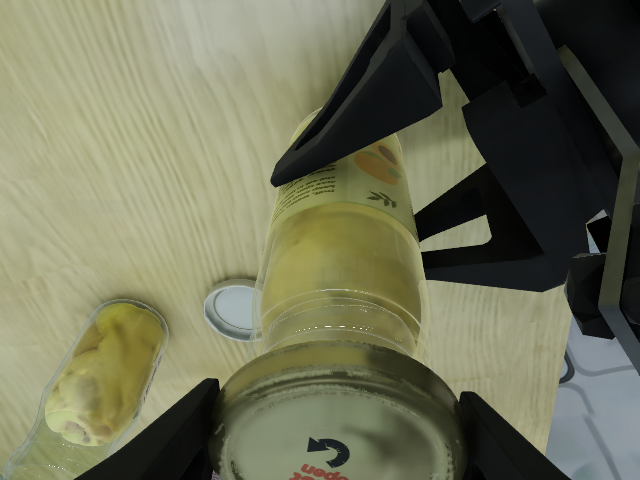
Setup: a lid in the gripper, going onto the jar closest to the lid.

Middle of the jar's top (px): (338, 388)
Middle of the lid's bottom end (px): (336, 432)
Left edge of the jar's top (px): (244, 384)
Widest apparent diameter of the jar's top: 188 px
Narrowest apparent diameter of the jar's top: 113 px
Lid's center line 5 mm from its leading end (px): (336, 451)
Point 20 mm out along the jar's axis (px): (336, 461)
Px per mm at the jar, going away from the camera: 2.2
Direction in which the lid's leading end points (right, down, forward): [0.05, -0.50, 0.86]
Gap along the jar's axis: 18 mm
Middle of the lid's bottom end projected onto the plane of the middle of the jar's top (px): (338, 365)
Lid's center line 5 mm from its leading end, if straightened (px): (336, 453)

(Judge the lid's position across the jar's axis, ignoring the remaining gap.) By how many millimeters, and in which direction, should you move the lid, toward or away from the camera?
10 mm away from the camera

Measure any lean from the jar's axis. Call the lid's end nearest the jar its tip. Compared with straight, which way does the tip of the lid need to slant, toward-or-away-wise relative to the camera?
Toward the camera

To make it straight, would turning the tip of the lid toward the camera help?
Yes
